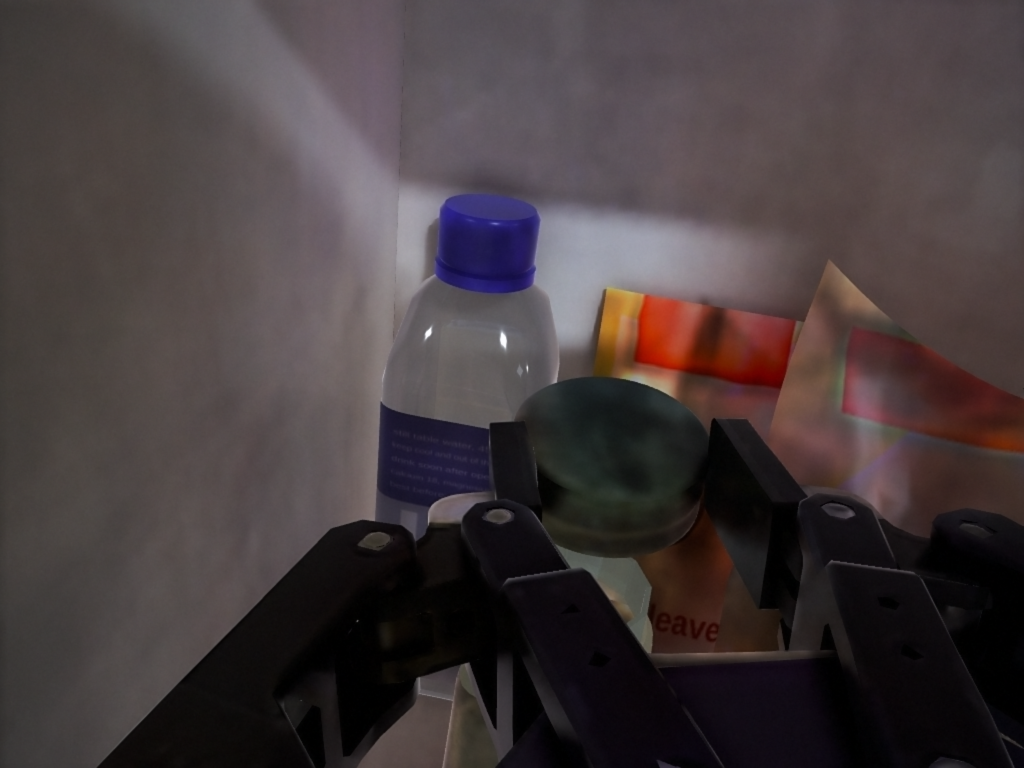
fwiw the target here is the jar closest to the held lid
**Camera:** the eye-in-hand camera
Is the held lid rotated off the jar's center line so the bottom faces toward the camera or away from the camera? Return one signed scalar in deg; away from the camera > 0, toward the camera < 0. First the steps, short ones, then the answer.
If it were straight, the held lid would be seen about 56° from end-on
It's seen about 50° from end-on
Its top leans 56 - 50 = 6° toward the camera, so its bottom points away from the camera
Answer: 6
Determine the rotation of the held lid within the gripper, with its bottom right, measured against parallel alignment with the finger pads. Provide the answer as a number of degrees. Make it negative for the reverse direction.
-3
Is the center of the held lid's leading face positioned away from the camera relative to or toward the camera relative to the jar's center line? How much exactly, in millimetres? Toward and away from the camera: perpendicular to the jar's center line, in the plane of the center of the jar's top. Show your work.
Bottom at [601, 485], jar at [574, 580]
Gap along the axis ≈ 31.8 mm
Pushed straight on, it lands at [581, 592]
Its miss has a component of 9.3 px toward the camera
Scale that way ≈ 2.68 px/mm
Offset = 9.3 / 2.68 = 3.5 mm
Answer: toward, 3.5 mm
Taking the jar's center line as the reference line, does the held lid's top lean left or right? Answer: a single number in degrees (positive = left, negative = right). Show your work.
Bottom at [601, 485]
10 mm back along its center line: [607, 451]
If it were straight, that would be at [608, 448]
The difference has a component of 0.3 px left
At about 4.54 px/mm, that's 0.3 / 4.54 = 0.1 mm
Its top leans asin(0.1 / 10) = 1° that way, so its bottom points right
Answer: 1
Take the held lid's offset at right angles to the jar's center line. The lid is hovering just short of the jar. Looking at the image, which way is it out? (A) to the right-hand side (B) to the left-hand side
A
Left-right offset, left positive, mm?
-2.4 mm
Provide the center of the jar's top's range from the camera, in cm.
20.8 cm
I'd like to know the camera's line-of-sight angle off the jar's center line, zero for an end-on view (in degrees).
50°
